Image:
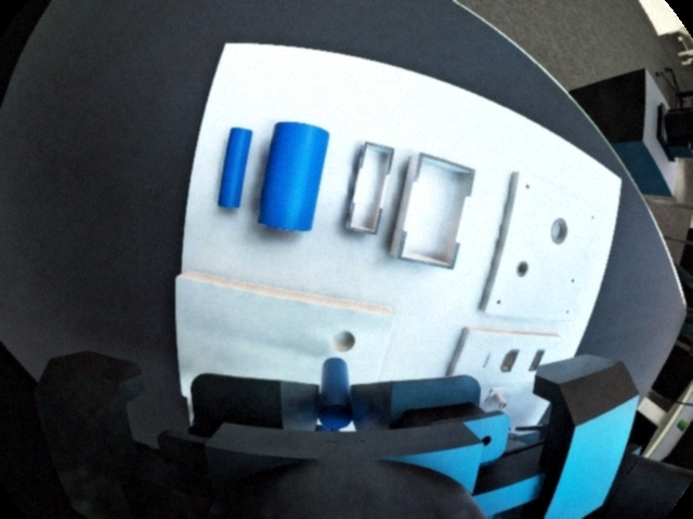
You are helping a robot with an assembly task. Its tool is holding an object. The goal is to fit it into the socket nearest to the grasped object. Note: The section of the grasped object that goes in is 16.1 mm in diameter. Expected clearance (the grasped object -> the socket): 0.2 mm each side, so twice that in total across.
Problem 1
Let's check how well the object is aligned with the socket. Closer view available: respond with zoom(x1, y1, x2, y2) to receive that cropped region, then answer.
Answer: zoom(260, 290, 430, 460)
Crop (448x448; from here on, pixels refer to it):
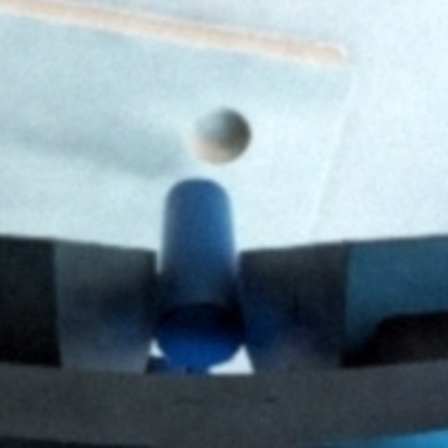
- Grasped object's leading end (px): (197, 206)
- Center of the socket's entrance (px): (217, 136)
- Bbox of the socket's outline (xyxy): [184, 107, 250, 164]
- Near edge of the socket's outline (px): (214, 107)
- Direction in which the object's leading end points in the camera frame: [-0.04, -0.13, 0.99]
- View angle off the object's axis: 30 degrees
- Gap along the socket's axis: 19.5 mm
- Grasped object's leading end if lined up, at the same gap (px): (222, 177)
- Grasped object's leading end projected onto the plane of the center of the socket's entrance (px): (194, 164)
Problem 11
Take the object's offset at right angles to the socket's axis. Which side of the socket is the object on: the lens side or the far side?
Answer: the far side
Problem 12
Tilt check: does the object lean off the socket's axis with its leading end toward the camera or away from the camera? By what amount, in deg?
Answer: Away, 5 degrees
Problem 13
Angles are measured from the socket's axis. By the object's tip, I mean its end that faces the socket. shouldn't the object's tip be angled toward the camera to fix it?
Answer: yes
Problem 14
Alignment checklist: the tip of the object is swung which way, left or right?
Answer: right
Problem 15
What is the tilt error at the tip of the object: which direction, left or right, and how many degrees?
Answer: Right, 2°
